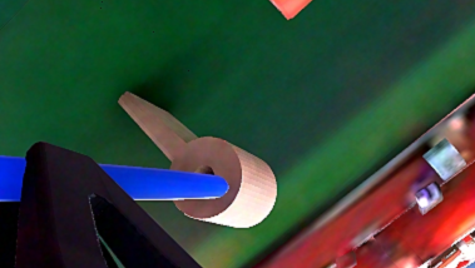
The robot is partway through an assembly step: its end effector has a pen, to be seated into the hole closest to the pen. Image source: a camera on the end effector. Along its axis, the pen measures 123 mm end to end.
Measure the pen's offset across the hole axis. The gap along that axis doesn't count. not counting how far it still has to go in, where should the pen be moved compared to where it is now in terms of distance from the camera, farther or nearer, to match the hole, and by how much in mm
farther, 9.4 mm
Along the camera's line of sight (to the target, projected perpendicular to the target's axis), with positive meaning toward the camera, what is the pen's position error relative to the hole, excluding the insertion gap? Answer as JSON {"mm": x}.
{"mm": 9.4}
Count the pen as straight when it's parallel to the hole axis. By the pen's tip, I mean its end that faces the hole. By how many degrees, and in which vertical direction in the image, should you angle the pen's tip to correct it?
7.4° down
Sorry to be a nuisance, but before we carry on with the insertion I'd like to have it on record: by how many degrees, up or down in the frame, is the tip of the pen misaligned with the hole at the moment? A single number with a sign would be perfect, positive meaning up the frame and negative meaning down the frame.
+7.4°
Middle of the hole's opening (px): (203, 176)
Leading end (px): (224, 186)
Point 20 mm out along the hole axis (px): (173, 165)
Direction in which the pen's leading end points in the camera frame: [0.49, 0.15, 0.86]
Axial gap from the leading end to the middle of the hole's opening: 2.9 mm
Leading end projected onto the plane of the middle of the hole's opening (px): (228, 188)
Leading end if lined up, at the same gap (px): (199, 175)
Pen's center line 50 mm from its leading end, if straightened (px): (135, 156)
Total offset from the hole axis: 9.4 mm
